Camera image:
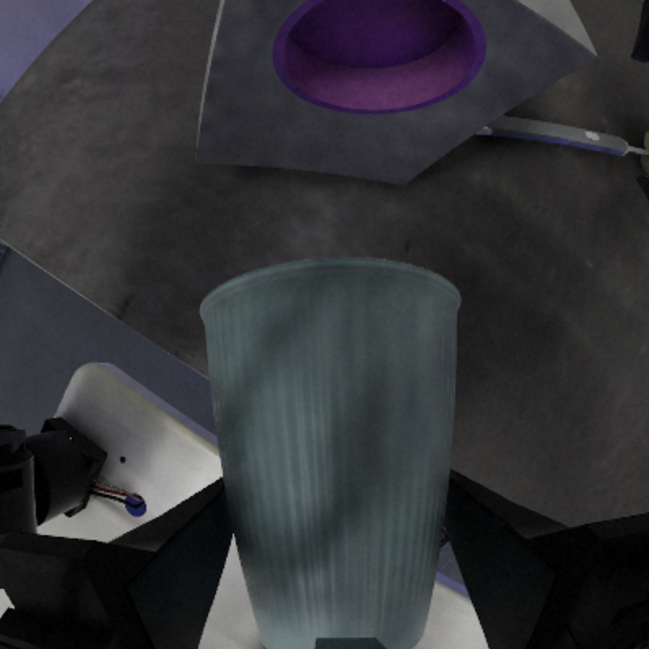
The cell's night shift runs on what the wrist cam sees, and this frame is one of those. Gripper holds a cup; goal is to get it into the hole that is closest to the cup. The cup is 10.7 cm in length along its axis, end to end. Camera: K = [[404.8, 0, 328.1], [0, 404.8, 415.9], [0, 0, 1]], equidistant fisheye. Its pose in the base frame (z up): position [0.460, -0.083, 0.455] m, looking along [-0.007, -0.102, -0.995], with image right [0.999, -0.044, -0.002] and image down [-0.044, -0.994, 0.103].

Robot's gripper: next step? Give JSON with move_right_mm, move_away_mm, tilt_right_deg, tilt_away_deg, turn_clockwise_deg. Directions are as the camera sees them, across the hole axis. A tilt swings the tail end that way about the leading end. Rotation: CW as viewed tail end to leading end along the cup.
{"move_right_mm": 25.9, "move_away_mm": 12.7, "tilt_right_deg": -1, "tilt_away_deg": 8, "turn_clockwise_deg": 0}

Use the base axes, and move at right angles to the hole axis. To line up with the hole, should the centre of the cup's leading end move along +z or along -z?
-z

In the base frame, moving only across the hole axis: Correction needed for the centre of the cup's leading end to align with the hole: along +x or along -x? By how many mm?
+x, 27.1 mm

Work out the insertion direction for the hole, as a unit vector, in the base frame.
[0.00, 1.00, 0.00]

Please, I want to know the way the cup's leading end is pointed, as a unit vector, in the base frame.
[0.00, 0.99, -0.13]

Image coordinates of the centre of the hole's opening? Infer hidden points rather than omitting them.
(379, 57)

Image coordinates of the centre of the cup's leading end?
(328, 308)

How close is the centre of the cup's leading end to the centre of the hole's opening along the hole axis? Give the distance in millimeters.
118.1 mm

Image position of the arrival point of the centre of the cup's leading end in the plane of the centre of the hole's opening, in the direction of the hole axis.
(316, 42)
